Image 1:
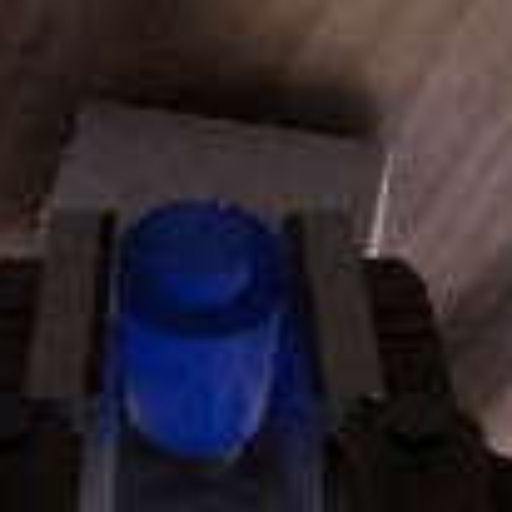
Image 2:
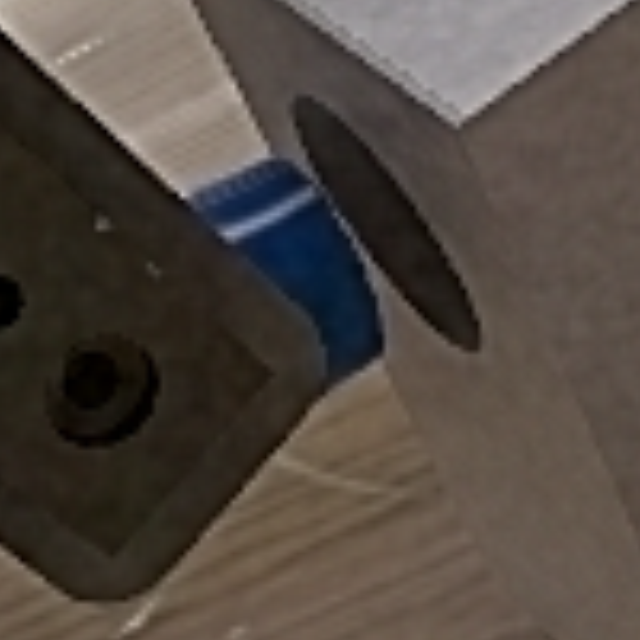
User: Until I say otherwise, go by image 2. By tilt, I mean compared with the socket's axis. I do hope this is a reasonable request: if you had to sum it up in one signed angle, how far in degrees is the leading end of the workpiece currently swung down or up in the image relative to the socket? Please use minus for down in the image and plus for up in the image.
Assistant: -7°

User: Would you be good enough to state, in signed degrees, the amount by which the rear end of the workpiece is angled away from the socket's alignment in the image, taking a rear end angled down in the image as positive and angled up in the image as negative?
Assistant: -7°

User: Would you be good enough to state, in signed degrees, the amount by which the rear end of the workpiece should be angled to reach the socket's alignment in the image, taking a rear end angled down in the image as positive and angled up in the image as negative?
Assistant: +7°

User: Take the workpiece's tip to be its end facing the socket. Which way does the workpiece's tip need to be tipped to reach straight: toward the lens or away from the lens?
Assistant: Toward the lens, by 4°.

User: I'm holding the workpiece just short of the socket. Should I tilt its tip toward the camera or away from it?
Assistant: Toward the camera.

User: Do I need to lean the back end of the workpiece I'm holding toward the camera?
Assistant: No.

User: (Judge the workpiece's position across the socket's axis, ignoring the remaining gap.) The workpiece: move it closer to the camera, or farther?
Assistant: Closer
